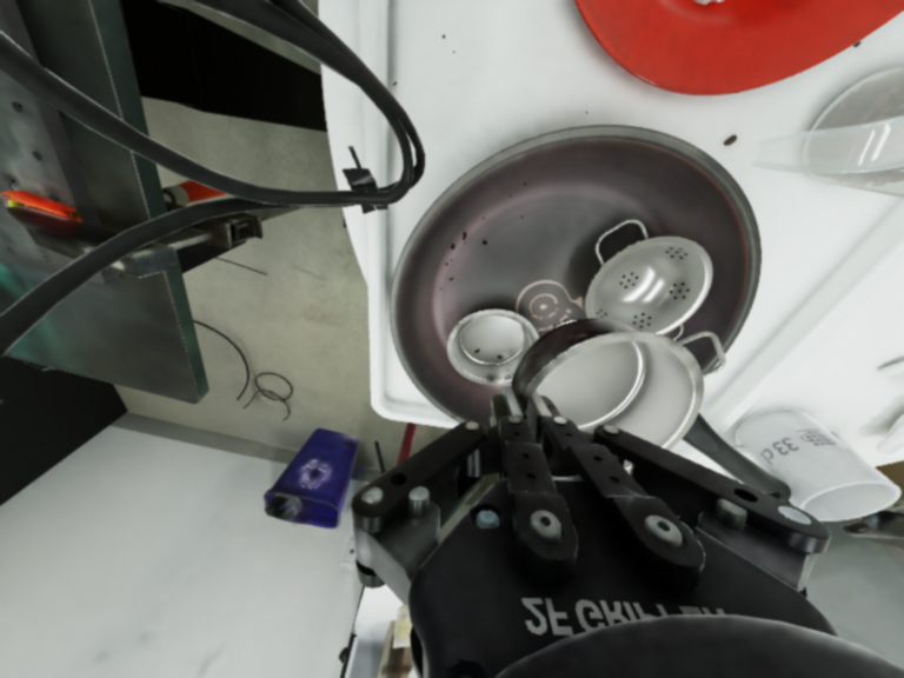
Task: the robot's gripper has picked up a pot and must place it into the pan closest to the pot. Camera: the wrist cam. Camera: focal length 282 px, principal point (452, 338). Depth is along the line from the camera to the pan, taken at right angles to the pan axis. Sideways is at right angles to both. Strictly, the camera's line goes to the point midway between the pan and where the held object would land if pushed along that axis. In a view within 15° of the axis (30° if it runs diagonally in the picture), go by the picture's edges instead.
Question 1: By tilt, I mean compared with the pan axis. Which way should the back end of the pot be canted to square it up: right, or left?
It should be canted left.

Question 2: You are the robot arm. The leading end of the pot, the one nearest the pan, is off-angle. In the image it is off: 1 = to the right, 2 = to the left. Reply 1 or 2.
2

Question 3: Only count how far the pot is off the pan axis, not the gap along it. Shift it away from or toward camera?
Away

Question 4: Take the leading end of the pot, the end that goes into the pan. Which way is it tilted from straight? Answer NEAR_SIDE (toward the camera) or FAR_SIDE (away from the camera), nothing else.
FAR_SIDE

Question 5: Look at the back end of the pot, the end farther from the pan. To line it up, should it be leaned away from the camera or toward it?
Away
